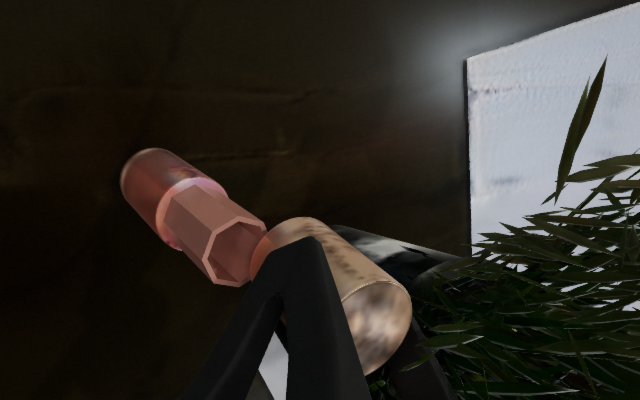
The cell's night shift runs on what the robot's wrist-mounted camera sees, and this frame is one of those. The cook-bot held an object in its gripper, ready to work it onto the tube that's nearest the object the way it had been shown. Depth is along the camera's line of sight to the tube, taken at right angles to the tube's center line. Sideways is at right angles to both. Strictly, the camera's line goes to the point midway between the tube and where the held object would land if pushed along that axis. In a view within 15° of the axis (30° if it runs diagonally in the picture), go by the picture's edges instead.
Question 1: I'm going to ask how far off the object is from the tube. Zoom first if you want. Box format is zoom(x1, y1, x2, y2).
zoom(140, 130, 410, 400)
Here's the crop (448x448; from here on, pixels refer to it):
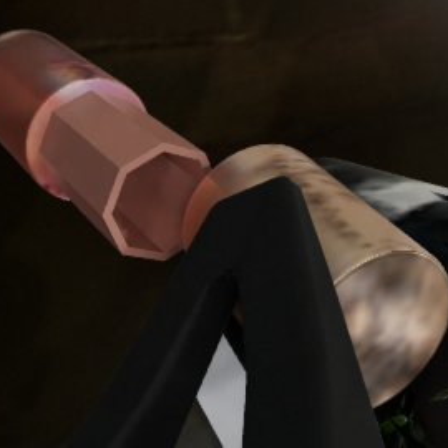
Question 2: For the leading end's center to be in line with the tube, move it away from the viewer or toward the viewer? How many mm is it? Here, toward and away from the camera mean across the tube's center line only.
toward, 10.9 mm
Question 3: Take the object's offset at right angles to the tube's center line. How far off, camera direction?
10.9 mm too far from the camera.
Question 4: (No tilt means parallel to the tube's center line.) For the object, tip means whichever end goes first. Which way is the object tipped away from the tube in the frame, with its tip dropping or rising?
rising
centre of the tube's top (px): [164, 202]
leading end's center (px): [254, 214]
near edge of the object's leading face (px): [204, 174]
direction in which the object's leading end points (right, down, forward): [-0.50, -0.36, 0.79]
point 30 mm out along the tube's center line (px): [258, 283]
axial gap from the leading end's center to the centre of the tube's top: 6.7 mm
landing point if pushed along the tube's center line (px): [234, 200]
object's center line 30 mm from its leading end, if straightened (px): [364, 296]
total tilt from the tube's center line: 5°
